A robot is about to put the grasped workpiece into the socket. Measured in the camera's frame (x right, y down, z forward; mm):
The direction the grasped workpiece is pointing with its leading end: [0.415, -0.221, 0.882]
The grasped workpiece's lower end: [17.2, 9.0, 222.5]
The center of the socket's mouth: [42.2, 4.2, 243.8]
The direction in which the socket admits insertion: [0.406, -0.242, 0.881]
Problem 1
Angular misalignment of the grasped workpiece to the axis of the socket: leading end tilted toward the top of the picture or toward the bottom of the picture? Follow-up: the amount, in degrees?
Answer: down, 1°
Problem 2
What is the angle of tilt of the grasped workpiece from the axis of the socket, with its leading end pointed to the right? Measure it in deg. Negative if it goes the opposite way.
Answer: 1
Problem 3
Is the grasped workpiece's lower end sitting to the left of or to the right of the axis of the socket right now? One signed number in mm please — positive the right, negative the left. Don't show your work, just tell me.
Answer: -14
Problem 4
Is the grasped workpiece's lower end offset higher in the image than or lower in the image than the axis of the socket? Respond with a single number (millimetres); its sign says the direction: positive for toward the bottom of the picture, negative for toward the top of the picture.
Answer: -1
